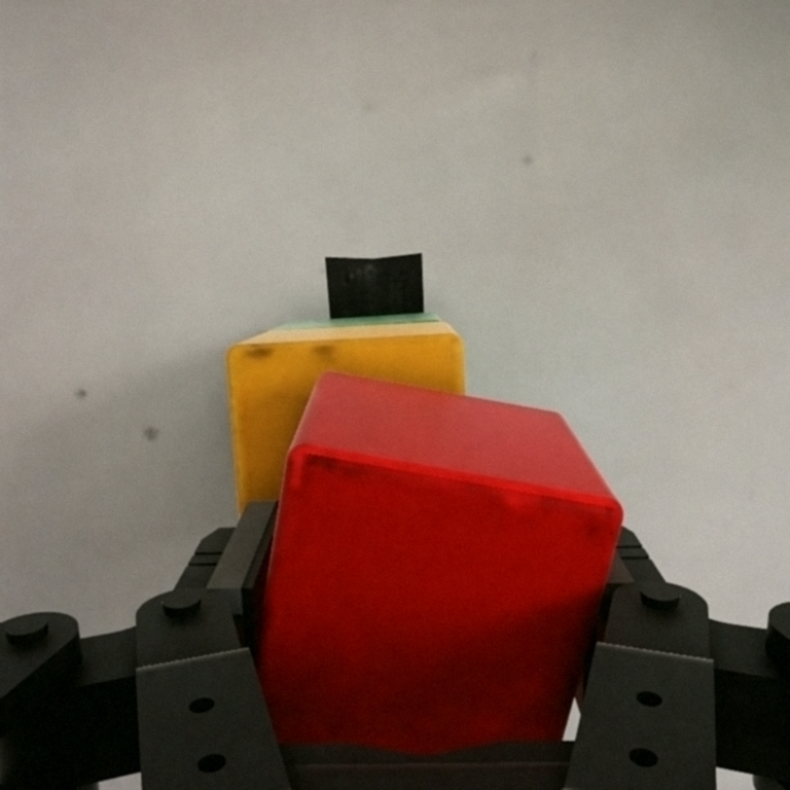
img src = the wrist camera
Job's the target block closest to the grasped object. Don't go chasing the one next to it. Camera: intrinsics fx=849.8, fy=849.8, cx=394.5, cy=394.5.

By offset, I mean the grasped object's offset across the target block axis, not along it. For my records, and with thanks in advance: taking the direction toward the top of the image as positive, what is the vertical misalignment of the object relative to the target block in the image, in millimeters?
-8.1 mm

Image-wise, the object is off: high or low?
Low

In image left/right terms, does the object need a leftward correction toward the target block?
Yes

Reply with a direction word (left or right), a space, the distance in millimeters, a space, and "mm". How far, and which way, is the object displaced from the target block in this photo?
right 13.8 mm

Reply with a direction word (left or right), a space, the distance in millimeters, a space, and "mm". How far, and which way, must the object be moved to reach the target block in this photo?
left 13.8 mm

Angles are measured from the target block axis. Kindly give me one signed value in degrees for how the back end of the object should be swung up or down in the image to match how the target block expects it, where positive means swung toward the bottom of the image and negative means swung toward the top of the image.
-7.0°

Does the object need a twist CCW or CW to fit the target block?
It needs a 13.7° twist CCW.

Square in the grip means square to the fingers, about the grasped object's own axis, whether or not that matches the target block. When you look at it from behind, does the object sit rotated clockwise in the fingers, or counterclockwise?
clockwise

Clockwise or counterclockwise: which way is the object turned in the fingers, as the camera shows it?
clockwise

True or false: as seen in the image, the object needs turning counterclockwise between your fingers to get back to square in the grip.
True
